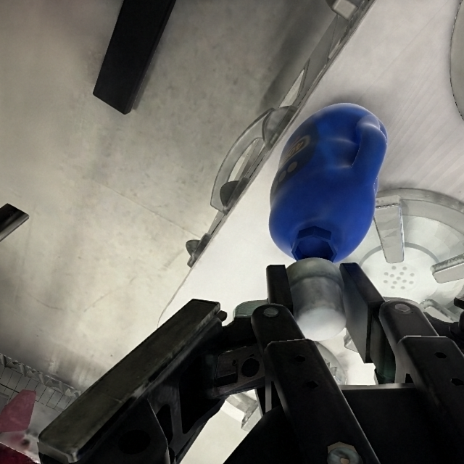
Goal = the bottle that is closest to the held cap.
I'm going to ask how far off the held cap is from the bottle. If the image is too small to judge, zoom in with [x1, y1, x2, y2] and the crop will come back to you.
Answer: [250, 180, 420, 350]
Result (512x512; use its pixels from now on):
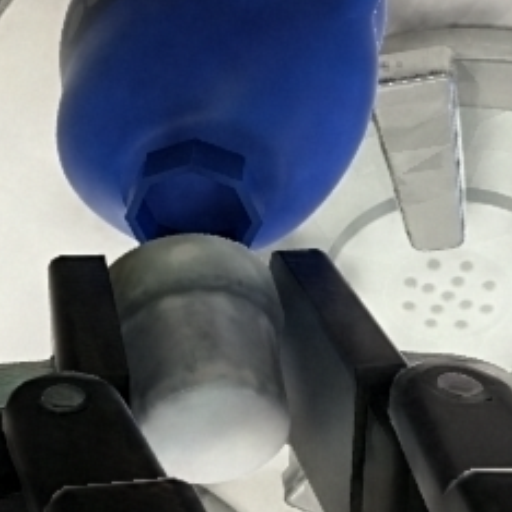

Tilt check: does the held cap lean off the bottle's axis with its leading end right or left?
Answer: left

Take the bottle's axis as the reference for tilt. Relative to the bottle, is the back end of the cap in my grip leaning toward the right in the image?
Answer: Yes

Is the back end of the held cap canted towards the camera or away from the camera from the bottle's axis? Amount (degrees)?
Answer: away, 1°

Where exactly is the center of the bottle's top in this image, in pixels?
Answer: (192, 220)

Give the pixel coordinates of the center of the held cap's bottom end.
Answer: (181, 300)

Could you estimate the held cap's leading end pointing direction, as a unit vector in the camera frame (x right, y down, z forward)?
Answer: [-0.01, -0.59, 0.81]

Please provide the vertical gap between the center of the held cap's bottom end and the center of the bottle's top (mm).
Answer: 17.8 mm

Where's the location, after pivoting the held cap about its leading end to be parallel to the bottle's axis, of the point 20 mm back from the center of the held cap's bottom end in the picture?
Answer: (166, 407)

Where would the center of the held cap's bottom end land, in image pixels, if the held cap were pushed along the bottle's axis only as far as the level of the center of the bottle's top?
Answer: (192, 221)
